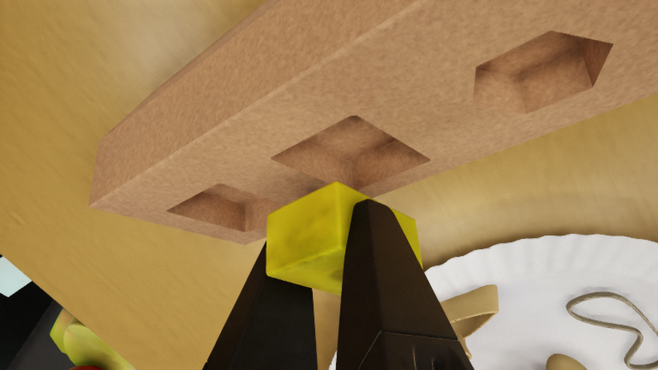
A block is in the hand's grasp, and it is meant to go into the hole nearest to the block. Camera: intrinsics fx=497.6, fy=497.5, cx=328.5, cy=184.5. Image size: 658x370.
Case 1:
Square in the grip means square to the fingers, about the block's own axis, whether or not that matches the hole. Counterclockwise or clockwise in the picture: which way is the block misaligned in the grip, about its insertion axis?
counterclockwise
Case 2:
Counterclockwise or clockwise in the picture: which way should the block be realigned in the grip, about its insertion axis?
clockwise
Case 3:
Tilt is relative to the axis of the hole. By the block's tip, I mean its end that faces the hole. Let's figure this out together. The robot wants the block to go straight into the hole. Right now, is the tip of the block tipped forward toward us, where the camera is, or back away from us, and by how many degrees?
Back away from us, 4 degrees.
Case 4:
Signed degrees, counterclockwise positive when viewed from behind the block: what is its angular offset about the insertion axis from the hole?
+3
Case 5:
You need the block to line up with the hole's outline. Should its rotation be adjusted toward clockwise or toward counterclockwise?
It should be adjusted toward clockwise.
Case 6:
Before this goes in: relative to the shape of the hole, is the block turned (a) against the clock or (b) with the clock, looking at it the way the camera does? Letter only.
a
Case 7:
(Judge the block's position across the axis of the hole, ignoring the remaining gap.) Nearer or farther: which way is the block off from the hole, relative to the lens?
Farther
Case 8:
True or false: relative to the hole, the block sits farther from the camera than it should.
True
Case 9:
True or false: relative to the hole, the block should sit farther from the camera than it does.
False
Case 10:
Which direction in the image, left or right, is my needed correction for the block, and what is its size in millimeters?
Right, 3.8 mm
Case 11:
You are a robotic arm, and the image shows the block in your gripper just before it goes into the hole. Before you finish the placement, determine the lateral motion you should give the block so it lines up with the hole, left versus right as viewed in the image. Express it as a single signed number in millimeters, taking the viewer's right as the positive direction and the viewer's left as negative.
+3.8 mm
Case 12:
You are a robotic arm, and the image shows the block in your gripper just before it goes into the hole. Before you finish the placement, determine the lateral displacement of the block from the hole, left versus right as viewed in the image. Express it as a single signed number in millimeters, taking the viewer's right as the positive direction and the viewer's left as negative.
-3.8 mm
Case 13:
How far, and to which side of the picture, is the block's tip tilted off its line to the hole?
3° to the right
